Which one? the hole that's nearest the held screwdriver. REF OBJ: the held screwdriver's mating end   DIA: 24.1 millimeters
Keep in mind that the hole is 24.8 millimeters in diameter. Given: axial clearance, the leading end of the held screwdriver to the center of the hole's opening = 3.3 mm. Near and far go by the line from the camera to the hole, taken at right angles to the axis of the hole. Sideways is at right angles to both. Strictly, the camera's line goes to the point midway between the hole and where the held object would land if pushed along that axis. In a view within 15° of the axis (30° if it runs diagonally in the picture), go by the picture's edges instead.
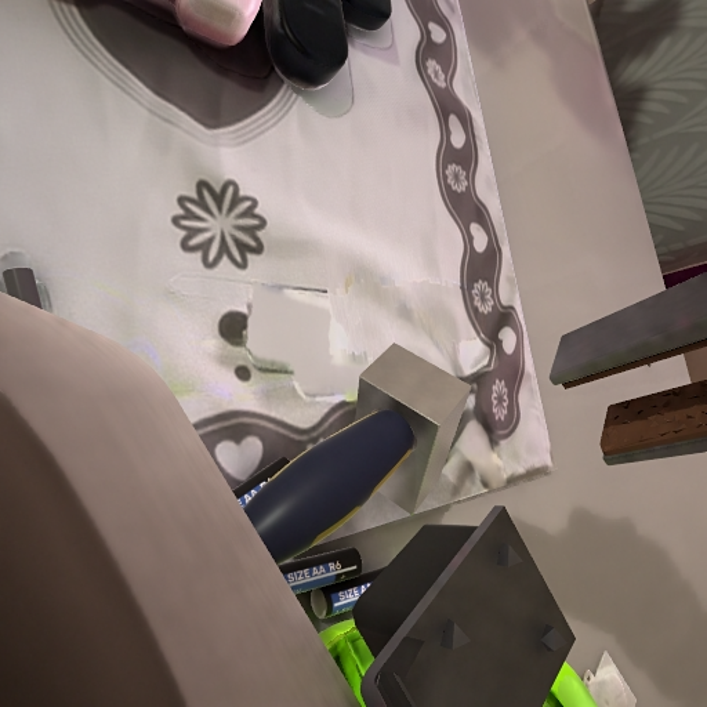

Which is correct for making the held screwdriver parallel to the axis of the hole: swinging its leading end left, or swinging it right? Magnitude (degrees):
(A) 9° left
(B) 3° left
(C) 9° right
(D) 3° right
A
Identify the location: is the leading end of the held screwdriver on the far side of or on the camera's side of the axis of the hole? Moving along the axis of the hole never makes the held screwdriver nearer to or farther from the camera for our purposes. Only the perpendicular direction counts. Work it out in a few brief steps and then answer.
Leading end at (398, 428), hole at (393, 430)
Gap along the axis ≈ 3.3 mm
Pushed straight in, it lands at (402, 423)
Its miss has a component of 12.1 px towards the camera
Scale that way ≈ 1.26 px/mm
Offset = 12.1 / 1.26 = 9.6 mm
So: Camera's side
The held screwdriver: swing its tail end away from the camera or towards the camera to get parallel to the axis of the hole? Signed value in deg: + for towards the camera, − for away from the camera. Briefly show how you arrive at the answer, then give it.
If it were straight, the held screwdriver would be seen about 57° from end-on
It's seen about 56° from end-on
Its tail end leans 57 - 56 = 1° towards the camera, so its leading end points away from the camera
So: -1
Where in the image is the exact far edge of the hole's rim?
(383, 441)
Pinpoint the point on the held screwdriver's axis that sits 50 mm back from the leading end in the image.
(308, 498)
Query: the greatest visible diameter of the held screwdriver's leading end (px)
48 px
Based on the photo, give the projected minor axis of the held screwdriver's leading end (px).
26 px
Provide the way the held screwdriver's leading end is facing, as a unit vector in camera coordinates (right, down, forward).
[0.70, -0.43, 0.57]
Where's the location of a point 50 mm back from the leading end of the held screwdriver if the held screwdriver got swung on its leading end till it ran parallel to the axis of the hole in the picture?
(321, 515)
